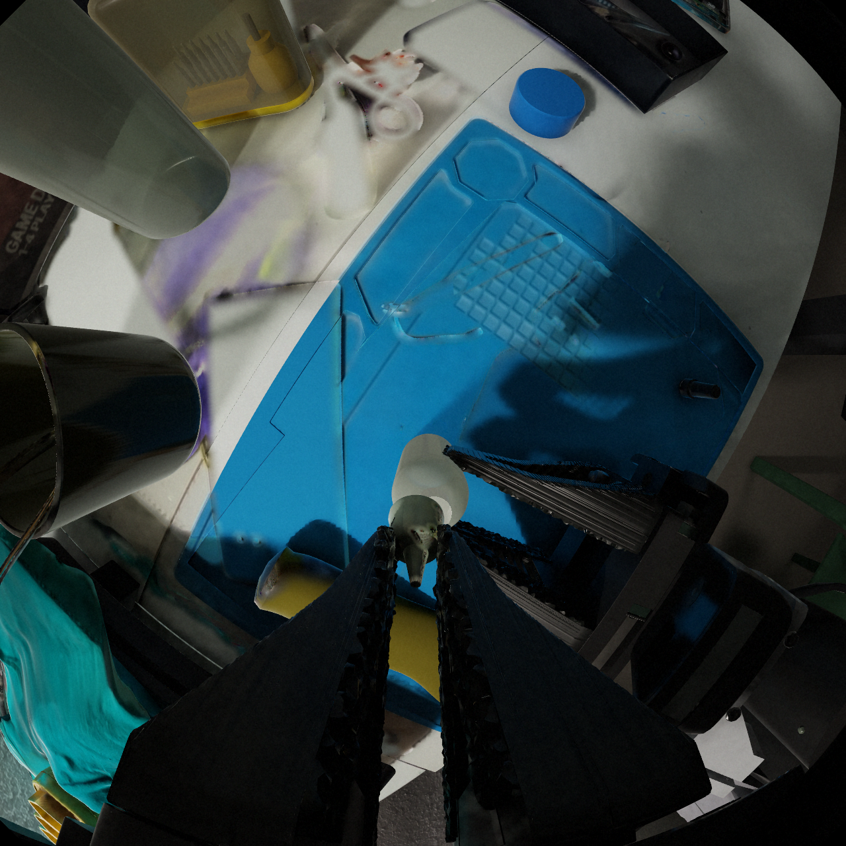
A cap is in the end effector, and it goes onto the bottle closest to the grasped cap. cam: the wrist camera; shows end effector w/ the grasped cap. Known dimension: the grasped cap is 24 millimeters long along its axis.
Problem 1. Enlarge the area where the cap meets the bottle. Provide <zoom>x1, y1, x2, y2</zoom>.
<zoom>350, 430, 550, 630</zoom>
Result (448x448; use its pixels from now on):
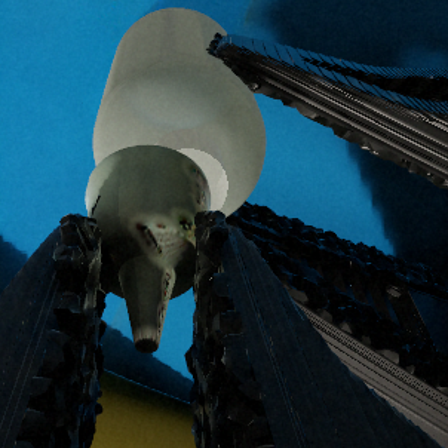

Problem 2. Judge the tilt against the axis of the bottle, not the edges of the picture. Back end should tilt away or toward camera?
toward

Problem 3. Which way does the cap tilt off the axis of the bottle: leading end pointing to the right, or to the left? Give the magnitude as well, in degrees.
Right, 0.4°

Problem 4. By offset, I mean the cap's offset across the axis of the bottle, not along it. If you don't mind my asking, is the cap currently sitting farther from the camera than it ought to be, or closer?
closer

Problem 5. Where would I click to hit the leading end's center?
(148, 193)

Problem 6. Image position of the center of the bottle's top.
(187, 187)

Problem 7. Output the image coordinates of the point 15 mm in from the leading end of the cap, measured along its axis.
(146, 283)

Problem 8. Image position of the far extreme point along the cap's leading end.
(150, 239)

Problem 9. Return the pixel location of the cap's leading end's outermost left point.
(85, 194)

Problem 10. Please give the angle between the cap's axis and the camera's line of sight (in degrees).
40.0°

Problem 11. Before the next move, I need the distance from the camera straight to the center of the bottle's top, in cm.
11.9 cm

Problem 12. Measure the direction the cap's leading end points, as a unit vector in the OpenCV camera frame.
[0.00, -0.45, 0.89]

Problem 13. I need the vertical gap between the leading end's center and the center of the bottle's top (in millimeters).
10.9 mm

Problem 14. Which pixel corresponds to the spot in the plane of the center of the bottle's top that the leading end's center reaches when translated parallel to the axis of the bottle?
(149, 164)

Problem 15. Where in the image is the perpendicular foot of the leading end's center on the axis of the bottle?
(189, 218)

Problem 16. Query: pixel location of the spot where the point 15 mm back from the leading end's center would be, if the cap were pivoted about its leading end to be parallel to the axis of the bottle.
(146, 243)
